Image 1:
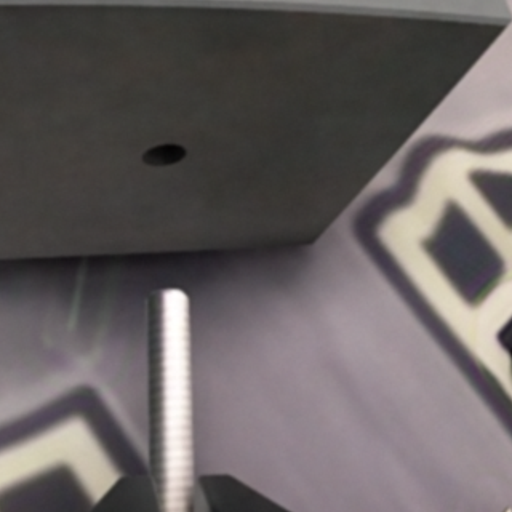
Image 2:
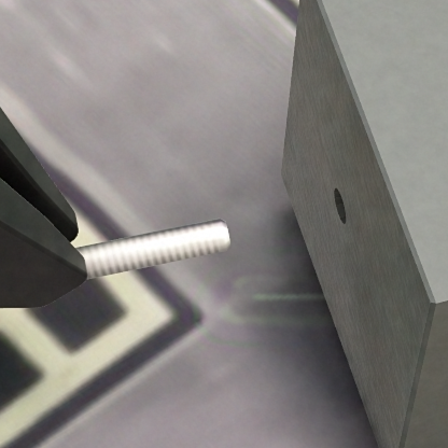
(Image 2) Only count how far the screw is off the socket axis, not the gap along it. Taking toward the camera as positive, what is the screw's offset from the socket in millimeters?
-3.6 mm

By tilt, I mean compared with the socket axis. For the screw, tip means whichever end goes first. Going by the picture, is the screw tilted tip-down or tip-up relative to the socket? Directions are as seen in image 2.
tip-down

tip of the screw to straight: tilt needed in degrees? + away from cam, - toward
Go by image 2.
+7°

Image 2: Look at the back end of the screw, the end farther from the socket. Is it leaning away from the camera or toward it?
Away

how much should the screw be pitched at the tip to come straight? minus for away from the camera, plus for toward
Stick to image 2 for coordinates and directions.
-7°
